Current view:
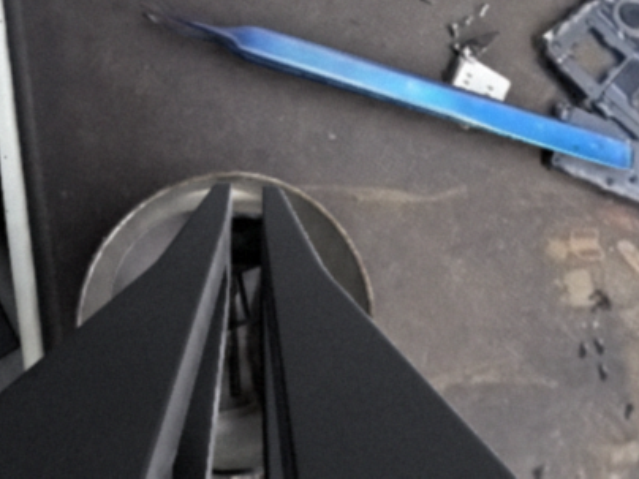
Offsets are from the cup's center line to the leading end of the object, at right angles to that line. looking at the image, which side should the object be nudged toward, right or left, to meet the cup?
left
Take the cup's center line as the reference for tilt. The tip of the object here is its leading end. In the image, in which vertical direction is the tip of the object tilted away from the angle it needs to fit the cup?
Up
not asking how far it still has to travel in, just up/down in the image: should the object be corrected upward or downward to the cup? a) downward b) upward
a
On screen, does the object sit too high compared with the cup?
Yes
